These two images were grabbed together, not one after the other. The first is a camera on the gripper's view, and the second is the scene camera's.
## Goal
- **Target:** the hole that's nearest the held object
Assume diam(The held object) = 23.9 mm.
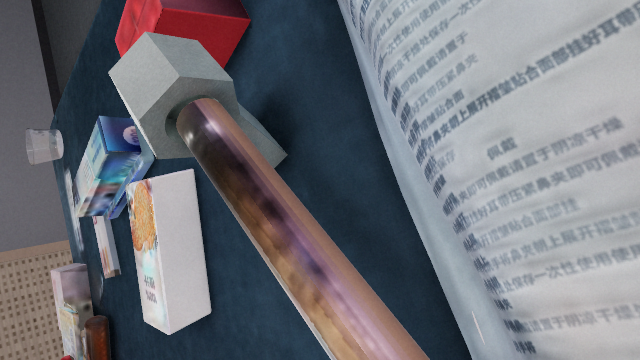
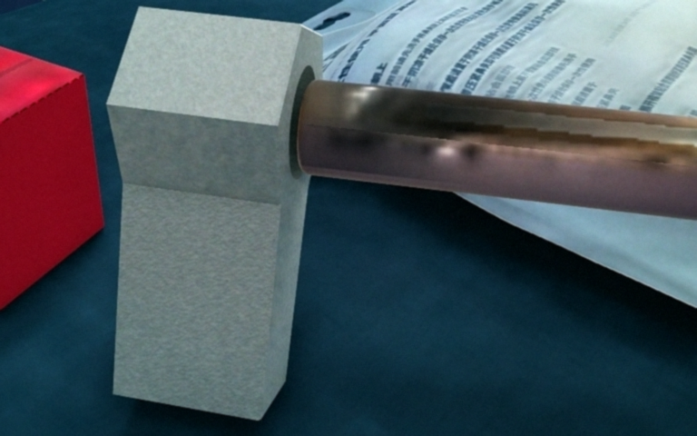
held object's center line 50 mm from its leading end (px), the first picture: [251, 188]
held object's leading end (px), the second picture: [306, 126]
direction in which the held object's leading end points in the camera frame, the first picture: [-0.58, -0.65, 0.50]
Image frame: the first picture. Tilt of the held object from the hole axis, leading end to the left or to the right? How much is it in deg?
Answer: 0 degrees
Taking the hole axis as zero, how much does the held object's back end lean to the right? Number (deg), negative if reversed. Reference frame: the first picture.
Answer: 0
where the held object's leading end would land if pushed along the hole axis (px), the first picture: [199, 118]
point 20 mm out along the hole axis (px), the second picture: [382, 133]
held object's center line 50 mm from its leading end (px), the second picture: [506, 148]
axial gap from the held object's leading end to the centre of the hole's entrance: 0.4 mm
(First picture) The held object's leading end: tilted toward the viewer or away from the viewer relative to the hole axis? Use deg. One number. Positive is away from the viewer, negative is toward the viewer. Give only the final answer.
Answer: 1
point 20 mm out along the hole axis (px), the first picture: [214, 146]
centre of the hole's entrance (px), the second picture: [303, 123]
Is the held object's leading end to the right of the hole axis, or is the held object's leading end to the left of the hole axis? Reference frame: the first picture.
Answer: right
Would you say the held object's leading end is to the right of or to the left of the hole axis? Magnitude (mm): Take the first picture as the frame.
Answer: right, 2.5 mm
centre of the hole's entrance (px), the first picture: [195, 120]
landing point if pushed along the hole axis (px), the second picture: [304, 126]
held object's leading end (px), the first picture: [200, 118]
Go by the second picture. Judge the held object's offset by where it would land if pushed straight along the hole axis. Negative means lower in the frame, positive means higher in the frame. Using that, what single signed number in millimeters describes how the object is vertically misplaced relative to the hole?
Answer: -0.7 mm
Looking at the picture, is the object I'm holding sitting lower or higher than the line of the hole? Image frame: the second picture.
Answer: lower
